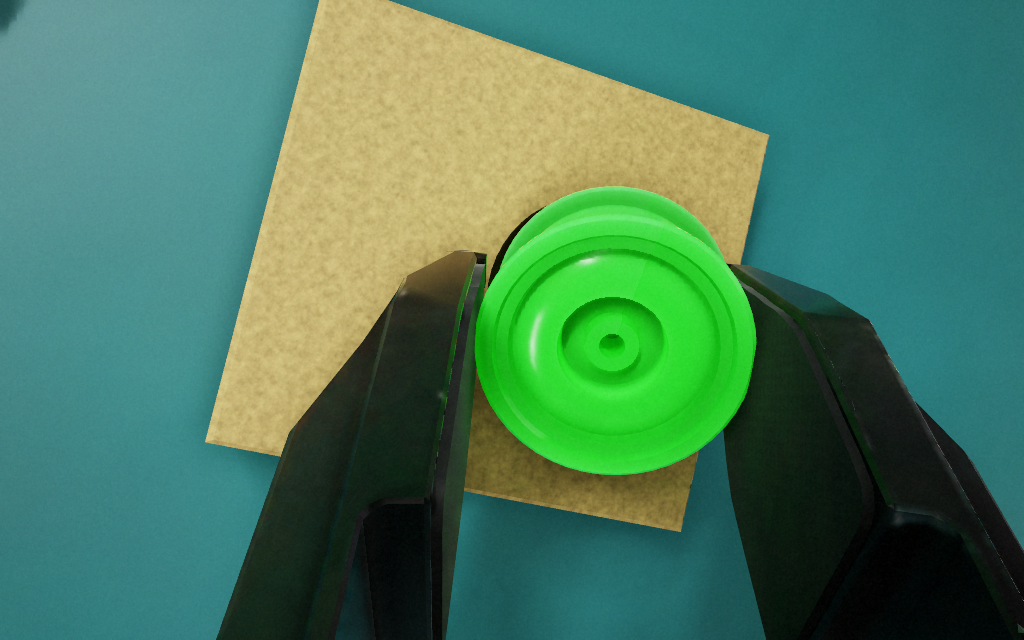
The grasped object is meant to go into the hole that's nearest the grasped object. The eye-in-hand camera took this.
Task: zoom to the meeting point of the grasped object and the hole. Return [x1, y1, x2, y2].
[380, 0, 870, 490]
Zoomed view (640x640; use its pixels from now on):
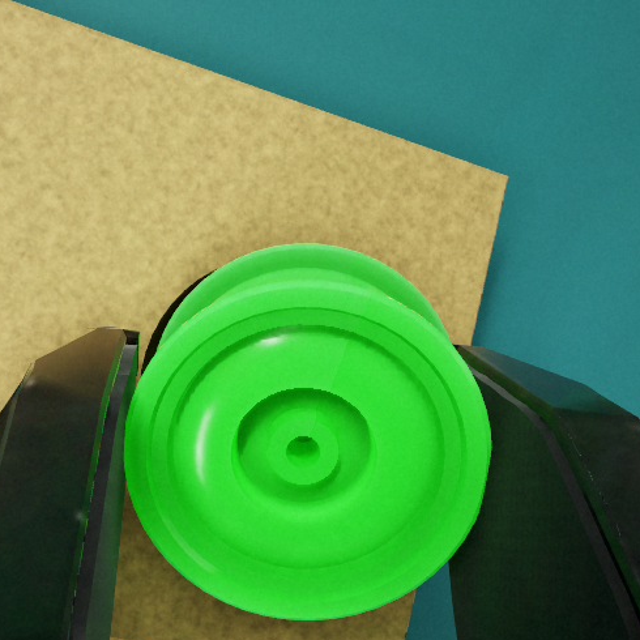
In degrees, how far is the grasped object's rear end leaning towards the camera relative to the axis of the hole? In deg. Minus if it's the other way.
23
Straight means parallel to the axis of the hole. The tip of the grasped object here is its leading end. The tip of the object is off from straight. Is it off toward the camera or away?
away
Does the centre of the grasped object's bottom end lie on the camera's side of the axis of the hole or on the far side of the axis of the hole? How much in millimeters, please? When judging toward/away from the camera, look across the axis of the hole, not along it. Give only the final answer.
1.6 mm to the camera's side
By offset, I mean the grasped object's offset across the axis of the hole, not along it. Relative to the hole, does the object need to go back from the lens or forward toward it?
Back from the lens, 1.6 mm.
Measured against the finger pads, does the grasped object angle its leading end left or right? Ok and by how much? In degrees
5° right
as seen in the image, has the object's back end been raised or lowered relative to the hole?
it's been lowered.
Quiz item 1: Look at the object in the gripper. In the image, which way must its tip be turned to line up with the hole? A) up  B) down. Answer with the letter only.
B
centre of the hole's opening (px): [273, 395]
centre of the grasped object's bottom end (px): [301, 394]
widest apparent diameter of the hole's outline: 277 px
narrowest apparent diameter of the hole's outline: 259 px
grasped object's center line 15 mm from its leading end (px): [302, 441]
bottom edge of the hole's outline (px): [278, 534]
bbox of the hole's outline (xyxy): [139, 257, 398, 533]
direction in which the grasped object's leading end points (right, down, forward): [0.12, -0.33, 0.94]
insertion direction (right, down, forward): [-0.26, -0.01, 0.97]
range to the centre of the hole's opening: 12.4 cm
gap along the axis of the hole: 12.8 mm
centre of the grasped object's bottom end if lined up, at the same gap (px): [314, 394]
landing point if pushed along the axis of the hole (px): [262, 395]
